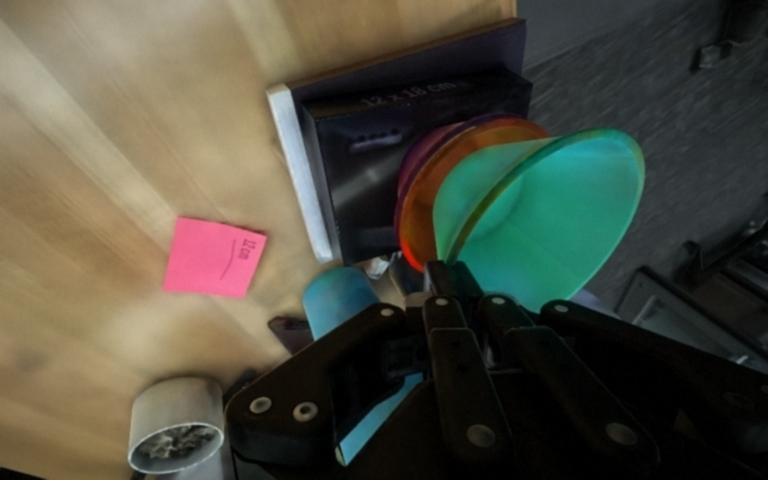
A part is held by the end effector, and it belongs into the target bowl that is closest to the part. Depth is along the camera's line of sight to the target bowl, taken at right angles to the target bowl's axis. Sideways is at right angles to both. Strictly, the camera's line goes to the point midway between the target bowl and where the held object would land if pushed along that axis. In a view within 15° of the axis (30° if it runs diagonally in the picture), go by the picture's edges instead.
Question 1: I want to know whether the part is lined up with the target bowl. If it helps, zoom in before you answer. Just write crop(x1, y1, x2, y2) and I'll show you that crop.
crop(250, 0, 690, 440)
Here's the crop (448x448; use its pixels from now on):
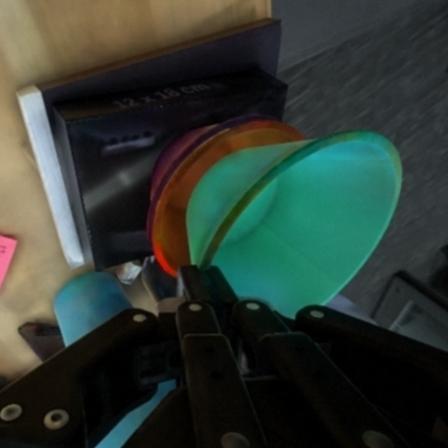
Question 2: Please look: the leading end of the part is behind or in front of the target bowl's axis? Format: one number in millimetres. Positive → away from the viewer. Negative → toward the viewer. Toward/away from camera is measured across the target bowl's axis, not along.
-26.6
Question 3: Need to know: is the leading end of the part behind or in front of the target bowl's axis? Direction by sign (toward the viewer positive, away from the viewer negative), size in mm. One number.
26.6
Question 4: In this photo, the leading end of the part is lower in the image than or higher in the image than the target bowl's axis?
higher
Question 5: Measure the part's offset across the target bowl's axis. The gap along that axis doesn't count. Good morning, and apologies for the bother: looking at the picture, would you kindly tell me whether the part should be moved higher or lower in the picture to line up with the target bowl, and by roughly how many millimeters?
Lower, by 3.7 mm
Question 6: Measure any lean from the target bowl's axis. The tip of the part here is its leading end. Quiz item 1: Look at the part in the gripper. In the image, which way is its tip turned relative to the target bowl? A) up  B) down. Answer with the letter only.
B
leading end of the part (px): x=231, y=199
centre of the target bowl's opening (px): x=236, y=212
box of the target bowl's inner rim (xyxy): [159, 128, 307, 278]
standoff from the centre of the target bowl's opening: 12.6 mm
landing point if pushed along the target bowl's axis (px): x=219, y=189
